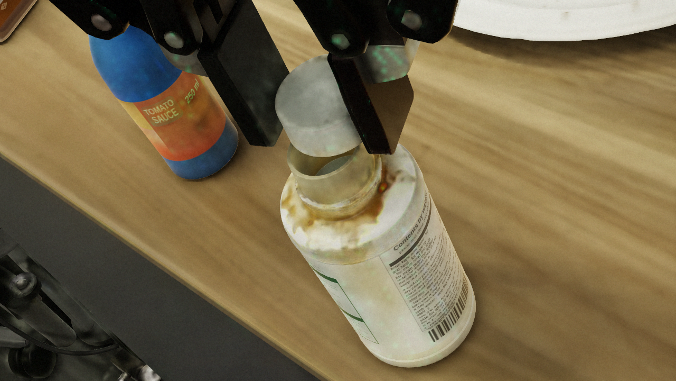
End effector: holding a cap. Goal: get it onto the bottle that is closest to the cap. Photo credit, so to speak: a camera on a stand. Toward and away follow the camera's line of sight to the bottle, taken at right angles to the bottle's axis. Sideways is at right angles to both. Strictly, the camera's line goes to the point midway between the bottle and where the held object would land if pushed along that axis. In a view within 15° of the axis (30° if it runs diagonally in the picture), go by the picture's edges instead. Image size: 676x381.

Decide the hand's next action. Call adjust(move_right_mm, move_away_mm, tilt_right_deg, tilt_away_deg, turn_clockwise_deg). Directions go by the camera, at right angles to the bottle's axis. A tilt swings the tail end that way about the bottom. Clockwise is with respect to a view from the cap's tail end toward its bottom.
adjust(-6.6, -2.7, 0, 0, 0)

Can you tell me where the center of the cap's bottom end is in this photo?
x=335, y=117

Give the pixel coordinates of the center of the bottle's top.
x=323, y=147

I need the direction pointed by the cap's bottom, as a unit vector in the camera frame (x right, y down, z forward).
[0.33, 0.58, 0.75]

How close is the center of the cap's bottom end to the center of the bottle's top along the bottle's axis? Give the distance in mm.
5.0 mm

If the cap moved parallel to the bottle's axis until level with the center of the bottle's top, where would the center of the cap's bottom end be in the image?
x=341, y=129

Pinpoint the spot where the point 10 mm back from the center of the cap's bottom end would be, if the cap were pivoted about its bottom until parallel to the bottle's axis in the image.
x=322, y=93
